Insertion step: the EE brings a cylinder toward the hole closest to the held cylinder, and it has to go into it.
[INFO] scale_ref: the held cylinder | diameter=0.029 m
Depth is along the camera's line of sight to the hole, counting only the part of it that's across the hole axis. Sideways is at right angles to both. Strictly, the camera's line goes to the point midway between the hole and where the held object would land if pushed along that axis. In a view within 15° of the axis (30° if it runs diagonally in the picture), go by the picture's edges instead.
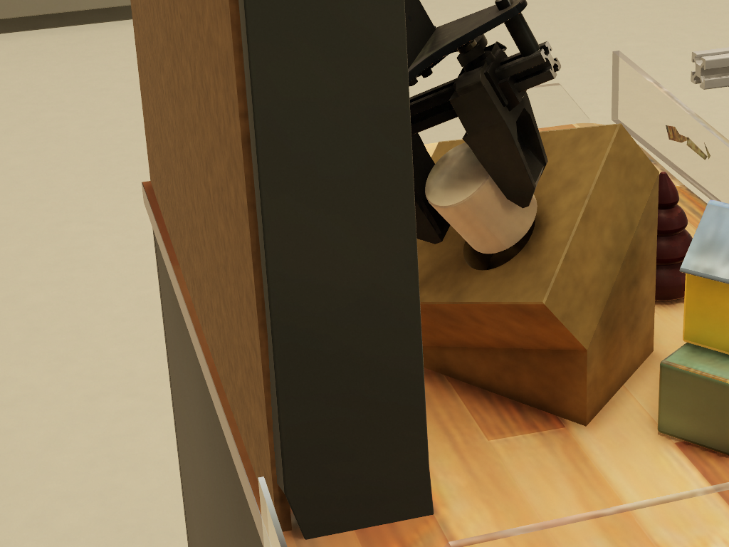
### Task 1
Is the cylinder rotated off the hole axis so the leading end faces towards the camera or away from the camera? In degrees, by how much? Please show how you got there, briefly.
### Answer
Leading end at (503, 221)
20 mm back along its center line: (473, 189)
If it were straight, that would be at (473, 188)
The difference has a component of 1.3 px towards the camera
At about 1.65 px/mm, that's 1.3 / 1.65 = 0.8 mm
Its back end leans asin(0.8 / 20) = 2° that way, so its leading end points away from the camera
Final answer: Away, 2°
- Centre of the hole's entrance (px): (498, 235)
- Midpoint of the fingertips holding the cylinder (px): (485, 209)
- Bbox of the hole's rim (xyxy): [463, 201, 534, 270]
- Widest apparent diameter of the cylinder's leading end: 81 px
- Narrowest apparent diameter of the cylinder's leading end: 51 px
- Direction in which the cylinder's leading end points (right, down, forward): [0.58, 0.55, 0.60]
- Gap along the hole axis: 3.5 mm
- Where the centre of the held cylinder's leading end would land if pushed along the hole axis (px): (508, 227)
